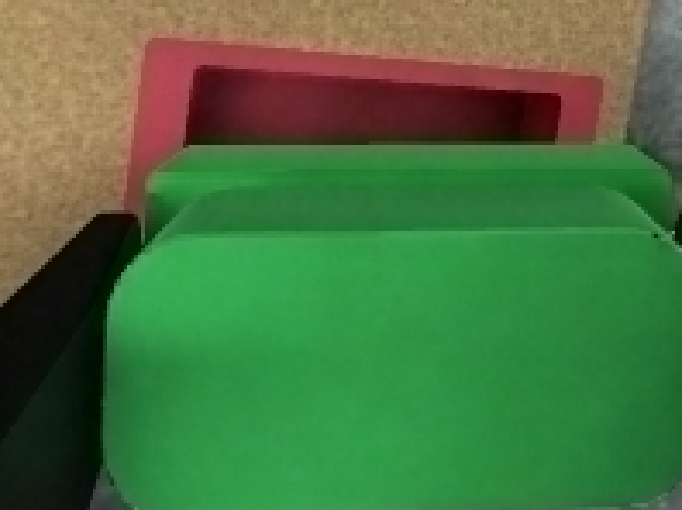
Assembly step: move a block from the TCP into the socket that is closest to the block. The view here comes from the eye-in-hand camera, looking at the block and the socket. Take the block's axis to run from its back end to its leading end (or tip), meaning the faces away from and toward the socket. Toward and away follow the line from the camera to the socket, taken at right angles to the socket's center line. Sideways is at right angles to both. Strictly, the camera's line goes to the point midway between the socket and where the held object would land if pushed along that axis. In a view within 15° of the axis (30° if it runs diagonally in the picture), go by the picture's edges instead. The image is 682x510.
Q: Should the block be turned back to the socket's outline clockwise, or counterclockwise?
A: clockwise
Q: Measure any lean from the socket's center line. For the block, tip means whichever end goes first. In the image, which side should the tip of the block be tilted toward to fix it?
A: Left
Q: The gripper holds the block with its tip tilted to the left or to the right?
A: The tip is tilted to the right.
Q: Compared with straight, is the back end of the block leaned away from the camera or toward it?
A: Toward the camera
